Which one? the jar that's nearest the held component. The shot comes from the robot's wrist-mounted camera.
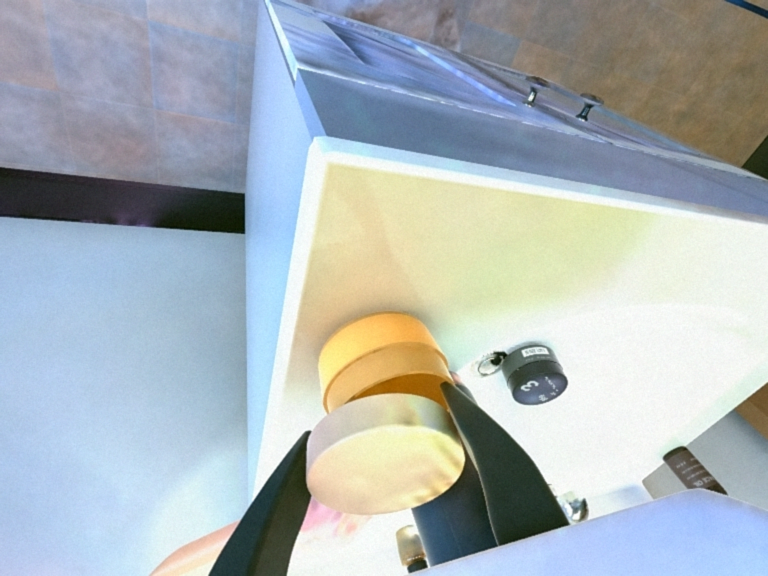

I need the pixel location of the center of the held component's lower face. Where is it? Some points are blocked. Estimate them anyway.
[382, 442]

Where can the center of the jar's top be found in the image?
[396, 413]

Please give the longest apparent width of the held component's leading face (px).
149

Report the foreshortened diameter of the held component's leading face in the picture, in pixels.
87

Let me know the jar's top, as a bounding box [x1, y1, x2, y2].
[332, 371, 456, 449]

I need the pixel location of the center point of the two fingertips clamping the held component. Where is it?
[381, 425]

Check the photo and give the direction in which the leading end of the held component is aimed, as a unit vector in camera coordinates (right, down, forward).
[-0.14, -0.58, 0.81]

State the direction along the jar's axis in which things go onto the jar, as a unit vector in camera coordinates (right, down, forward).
[-0.29, -0.63, 0.72]

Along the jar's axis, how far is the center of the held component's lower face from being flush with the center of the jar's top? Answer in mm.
10.5 mm

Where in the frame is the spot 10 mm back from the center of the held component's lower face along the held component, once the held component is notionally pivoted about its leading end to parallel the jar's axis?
[388, 461]

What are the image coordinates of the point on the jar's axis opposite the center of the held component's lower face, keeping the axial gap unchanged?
[403, 431]

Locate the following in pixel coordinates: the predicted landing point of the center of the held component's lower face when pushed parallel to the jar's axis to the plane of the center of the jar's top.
[376, 423]

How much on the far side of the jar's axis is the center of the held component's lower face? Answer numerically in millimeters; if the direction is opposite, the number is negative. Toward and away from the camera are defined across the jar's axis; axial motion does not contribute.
+2.6

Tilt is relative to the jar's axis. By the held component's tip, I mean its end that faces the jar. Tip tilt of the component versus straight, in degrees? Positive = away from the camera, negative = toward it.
+7°

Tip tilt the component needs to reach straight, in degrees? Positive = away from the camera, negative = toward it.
-7°

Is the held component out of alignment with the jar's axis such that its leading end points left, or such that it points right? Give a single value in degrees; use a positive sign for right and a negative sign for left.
+8

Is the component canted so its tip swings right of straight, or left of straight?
Right
